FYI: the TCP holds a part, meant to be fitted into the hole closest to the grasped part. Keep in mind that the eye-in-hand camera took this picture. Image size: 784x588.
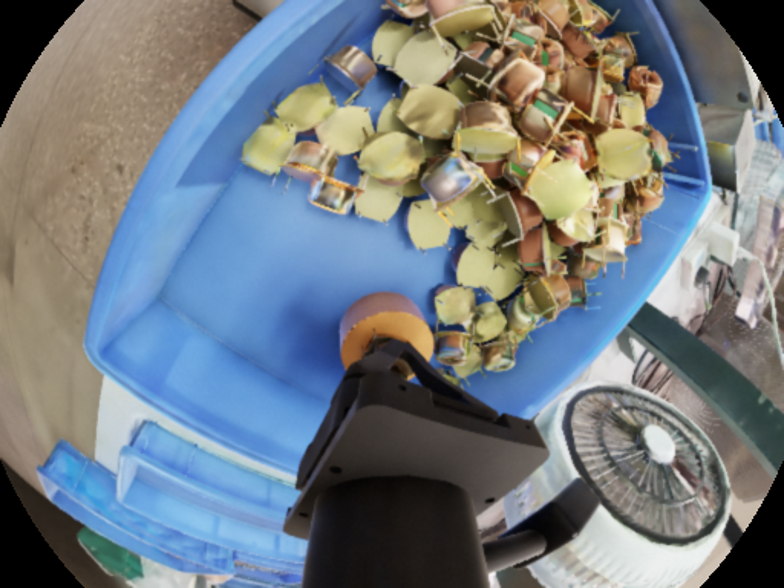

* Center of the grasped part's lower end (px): [386, 344]
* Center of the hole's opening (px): [388, 353]
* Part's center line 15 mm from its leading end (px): [389, 358]
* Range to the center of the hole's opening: 20.4 cm
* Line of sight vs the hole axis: 39 degrees
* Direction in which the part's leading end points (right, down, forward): [-0.16, -0.43, 0.89]
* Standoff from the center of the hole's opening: 2.0 mm
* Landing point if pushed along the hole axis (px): [385, 343]
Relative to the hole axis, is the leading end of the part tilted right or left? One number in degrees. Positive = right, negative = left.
1
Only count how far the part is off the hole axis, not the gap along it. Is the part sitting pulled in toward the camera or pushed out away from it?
Pulled in toward the camera, 9.0 mm.
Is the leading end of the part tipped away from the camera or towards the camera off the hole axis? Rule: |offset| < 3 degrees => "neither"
neither
